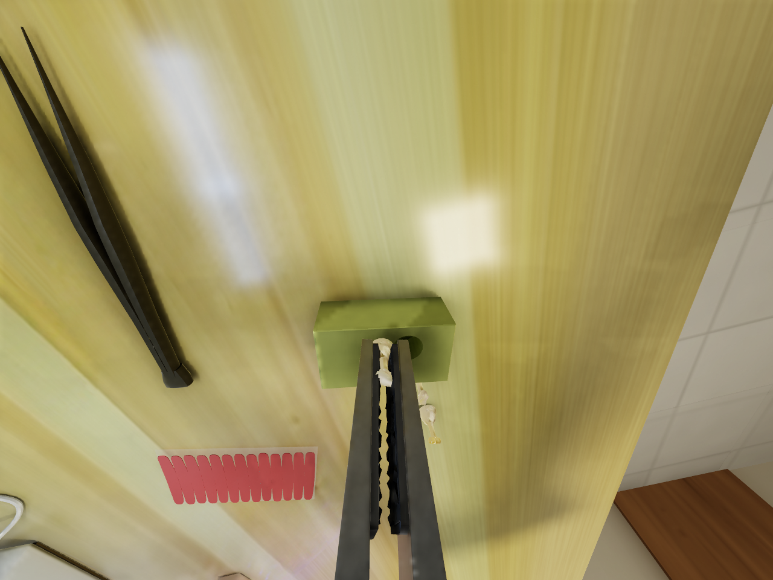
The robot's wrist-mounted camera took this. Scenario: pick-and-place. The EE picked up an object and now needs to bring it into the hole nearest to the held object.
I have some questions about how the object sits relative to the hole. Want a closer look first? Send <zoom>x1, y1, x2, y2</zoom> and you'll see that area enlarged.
<zoom>320, 300, 470, 450</zoom>
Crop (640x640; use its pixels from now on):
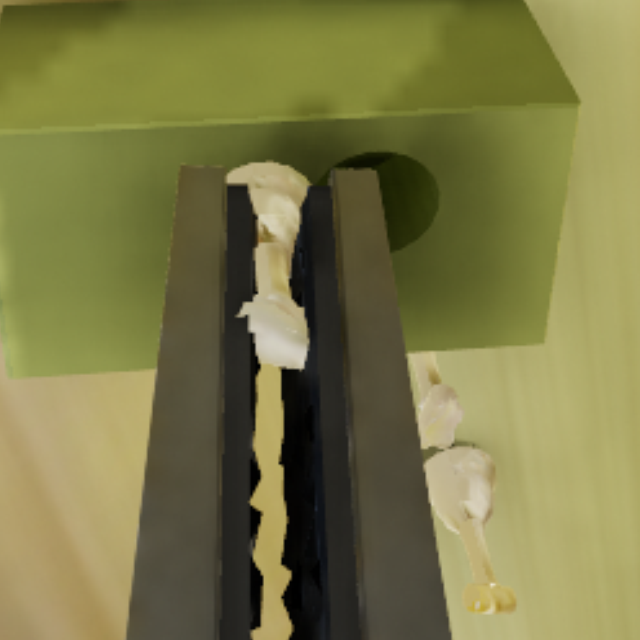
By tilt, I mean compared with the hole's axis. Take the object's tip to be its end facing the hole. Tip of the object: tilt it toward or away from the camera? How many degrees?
Toward, 16°
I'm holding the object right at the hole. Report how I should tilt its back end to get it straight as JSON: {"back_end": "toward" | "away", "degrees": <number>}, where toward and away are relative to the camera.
{"back_end": "away", "degrees": 16}
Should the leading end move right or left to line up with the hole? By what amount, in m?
Right, 0.011 m
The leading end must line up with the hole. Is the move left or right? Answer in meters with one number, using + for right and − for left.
0.011
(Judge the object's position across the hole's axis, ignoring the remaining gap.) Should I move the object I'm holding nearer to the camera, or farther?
I should move it farther.
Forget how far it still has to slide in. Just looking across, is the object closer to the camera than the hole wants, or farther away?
closer
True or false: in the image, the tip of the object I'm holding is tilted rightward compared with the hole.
False
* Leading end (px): [263, 218]
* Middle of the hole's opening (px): [374, 205]
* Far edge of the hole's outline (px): [381, 255]
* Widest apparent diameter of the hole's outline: 133 px
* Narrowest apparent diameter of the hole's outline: 102 px
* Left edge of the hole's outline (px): [308, 216]
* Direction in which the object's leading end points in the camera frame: [-0.07, -0.19, 0.98]
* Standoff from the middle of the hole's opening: 0.004 m
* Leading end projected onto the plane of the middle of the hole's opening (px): [260, 191]
